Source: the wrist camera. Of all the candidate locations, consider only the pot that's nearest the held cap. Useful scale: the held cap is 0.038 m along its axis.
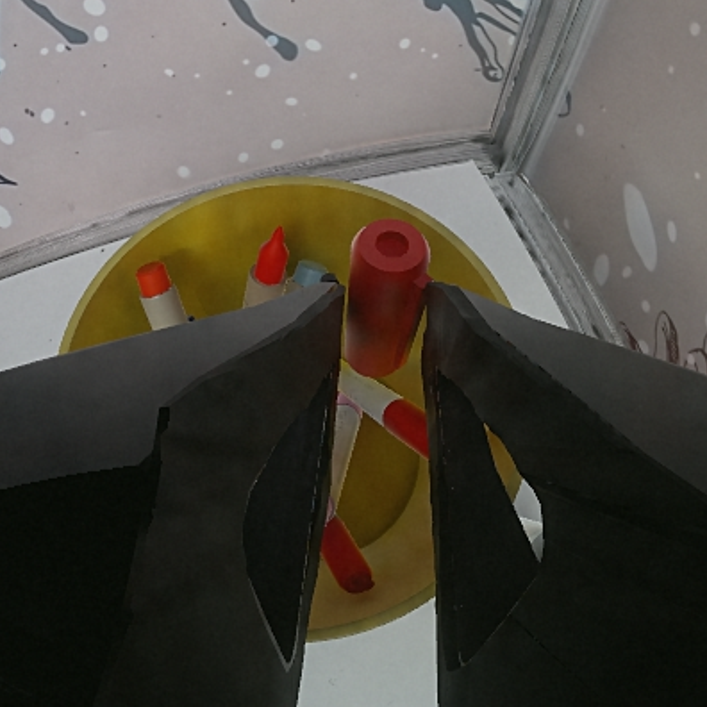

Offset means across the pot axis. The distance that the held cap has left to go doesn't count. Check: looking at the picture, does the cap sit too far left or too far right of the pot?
Too far right
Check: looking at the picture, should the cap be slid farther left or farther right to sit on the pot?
Farther left
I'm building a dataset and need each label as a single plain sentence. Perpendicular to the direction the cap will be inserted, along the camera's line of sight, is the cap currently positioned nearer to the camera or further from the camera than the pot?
It is positioned further from the camera.
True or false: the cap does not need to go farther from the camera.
True
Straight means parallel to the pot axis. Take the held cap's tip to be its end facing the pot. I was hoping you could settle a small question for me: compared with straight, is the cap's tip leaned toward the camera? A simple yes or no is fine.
Yes
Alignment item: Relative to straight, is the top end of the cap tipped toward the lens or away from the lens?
The top end is tipped 2.7° away from the lens.
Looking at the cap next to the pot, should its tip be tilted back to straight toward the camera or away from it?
Its tip should be tilted back away from the camera.
